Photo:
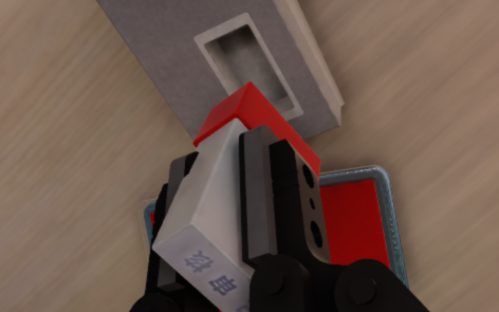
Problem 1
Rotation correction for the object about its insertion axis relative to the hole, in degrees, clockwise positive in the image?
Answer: +12
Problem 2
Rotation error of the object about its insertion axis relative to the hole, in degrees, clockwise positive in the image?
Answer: -12
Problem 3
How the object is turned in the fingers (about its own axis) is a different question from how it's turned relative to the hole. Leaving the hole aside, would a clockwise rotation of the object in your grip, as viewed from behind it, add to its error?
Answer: No
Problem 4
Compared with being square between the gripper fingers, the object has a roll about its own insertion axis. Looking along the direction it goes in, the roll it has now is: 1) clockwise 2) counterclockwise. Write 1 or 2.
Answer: 2
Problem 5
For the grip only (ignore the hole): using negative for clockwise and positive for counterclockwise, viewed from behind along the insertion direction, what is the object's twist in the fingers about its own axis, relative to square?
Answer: 12°
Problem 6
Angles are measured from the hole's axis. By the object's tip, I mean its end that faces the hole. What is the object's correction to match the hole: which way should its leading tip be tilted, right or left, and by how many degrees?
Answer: Left, 2 degrees
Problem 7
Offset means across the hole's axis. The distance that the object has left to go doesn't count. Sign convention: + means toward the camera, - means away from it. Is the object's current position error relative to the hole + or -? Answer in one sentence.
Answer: The error is -.
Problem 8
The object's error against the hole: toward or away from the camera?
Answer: Away
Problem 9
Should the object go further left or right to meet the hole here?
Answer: left
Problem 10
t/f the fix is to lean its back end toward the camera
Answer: false
